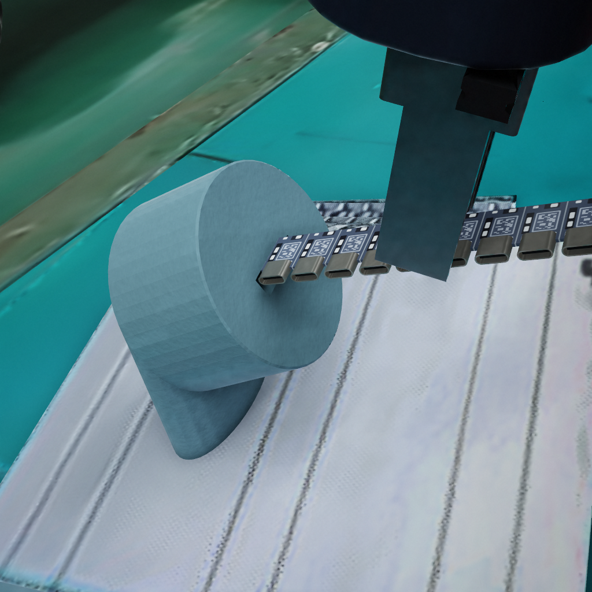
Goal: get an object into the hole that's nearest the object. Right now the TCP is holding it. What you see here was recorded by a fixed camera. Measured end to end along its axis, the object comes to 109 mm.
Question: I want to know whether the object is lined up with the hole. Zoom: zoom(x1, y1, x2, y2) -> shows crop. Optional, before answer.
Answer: zoom(200, 160, 400, 360)
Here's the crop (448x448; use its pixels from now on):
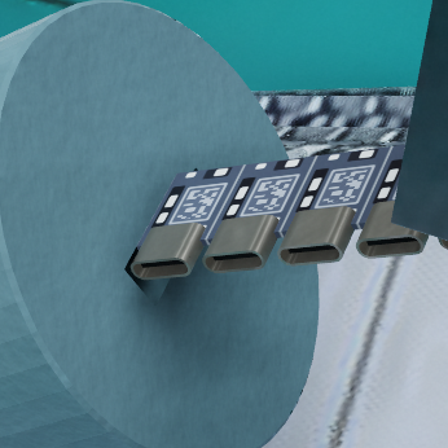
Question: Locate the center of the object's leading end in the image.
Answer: (151, 223)
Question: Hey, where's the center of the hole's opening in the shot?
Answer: (171, 229)
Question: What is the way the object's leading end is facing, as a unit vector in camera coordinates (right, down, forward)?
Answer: [-0.85, 0.08, 0.51]
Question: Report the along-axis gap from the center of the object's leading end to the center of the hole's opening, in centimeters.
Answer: 0.19
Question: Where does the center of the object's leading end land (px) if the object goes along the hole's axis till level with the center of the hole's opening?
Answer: (141, 226)
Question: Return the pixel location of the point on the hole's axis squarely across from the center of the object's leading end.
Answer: (181, 225)
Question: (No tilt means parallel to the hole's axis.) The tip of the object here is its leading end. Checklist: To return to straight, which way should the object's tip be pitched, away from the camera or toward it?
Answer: The tip should be pitched 6° away from the camera.
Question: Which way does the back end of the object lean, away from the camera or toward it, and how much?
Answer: Away from the camera, 6 degrees.
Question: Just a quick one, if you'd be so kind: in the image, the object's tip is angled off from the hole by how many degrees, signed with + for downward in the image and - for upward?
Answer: -11°
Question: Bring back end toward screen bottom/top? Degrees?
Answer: Toward screen top, 11°
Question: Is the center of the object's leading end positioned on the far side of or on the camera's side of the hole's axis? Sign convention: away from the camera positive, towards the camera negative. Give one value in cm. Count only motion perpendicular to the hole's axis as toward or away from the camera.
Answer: -0.58
